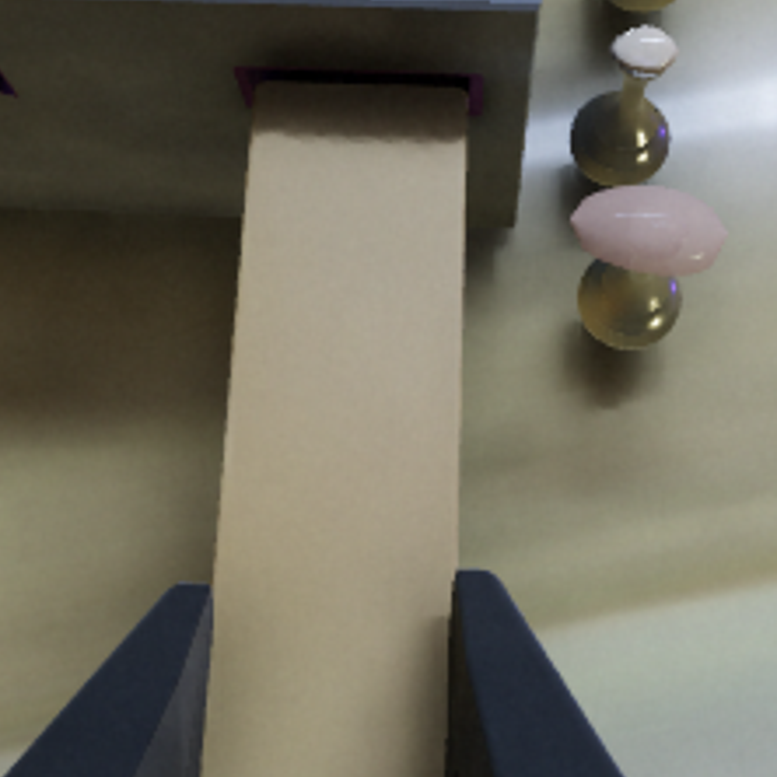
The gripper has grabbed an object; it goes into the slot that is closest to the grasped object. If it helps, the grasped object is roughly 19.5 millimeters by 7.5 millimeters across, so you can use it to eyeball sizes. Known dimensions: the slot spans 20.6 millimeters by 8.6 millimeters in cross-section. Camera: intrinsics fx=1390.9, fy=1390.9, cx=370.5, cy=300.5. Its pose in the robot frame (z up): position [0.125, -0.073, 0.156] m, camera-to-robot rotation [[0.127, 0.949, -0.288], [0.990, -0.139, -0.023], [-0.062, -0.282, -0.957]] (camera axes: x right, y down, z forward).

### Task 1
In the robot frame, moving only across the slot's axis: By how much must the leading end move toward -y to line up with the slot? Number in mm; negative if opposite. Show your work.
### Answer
Move to the right ≈ -0.2 mm, along [0.19, 0.98, -0.10]
Move away from the viewer ≈ 0.2 mm, along [-0.02, -0.10, -0.99]
y: -0.2 × 0.98 + 0.2 × -0.1 = -0.2 mm
Answer: 0.2

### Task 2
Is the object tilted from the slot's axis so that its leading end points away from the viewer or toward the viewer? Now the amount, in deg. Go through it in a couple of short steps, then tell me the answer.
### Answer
If it were straight, the object would be seen about 66° from end-on
It's seen about 61° from end-on
Its tail end leans 66 - 61 = 5° toward the viewer, so its leading end points away from the viewer
Answer: away, 5°

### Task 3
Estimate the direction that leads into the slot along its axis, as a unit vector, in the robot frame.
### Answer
[-0.98, 0.19, 0.00]

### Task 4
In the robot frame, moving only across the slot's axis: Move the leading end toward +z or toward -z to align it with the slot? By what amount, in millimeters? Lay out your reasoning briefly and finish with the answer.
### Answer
Move to the right ≈ -0.2 mm, along [0.19, 0.98, -0.10]
Move away from the viewer ≈ 0.2 mm, along [-0.02, -0.10, -0.99]
z: -0.2 × -0.1 + 0.2 × -0.99 = -0.2 mm
Answer: -z, 0.2 mm

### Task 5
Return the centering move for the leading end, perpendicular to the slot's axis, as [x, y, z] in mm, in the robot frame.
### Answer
[0.0, -0.2, -0.2]

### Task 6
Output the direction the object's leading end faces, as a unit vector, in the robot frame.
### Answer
[-0.98, 0.17, -0.08]

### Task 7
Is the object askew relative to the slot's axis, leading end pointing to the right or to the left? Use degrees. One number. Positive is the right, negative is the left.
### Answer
-1

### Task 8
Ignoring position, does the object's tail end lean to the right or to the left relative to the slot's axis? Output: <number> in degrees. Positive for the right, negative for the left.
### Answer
1

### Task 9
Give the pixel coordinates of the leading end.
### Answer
[361, 101]

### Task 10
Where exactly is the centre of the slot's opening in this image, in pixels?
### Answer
[360, 91]

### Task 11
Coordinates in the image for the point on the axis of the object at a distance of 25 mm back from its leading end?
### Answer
[348, 354]

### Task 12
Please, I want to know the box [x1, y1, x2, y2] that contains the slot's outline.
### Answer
[245, 68, 470, 114]

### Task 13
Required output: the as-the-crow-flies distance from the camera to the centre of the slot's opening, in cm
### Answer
13.2 cm

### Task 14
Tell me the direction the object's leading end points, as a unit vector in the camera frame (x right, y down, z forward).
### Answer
[0.04, -0.93, 0.36]

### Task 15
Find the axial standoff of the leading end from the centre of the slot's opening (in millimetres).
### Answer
1.1 mm

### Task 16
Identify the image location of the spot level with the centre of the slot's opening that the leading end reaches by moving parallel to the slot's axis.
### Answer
[362, 90]

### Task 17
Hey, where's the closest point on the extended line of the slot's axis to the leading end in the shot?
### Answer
[359, 102]

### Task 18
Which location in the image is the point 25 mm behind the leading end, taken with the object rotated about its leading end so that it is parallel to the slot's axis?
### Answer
[342, 361]
